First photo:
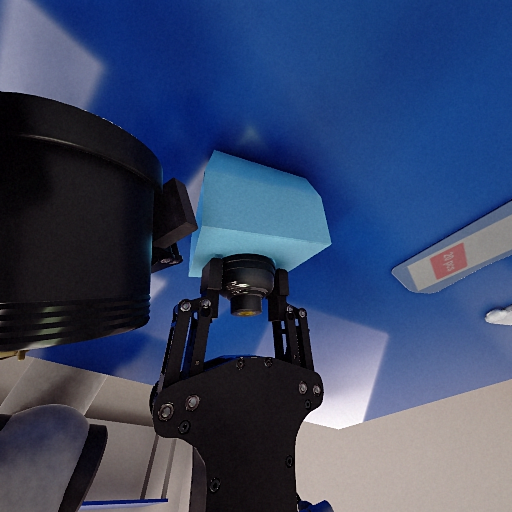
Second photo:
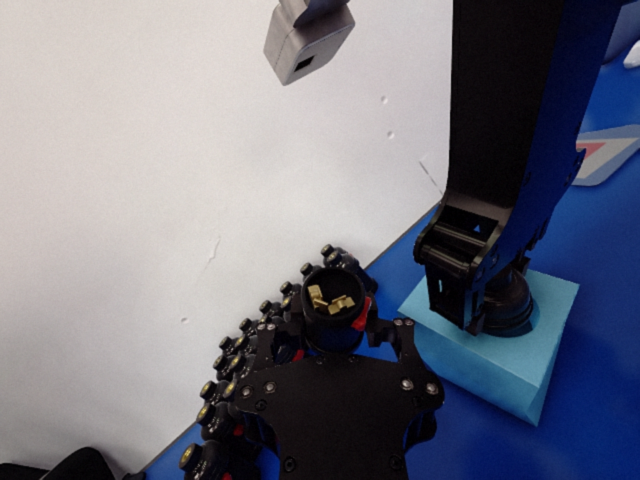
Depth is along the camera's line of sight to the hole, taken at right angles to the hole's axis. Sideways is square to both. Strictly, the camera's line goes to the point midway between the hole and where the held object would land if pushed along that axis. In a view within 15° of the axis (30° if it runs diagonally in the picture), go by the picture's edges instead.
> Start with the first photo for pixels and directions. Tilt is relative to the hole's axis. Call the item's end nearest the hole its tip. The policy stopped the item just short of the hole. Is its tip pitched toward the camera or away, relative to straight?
Its tip is pitched away from the camera.
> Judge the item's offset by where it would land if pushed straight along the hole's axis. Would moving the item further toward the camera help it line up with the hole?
No
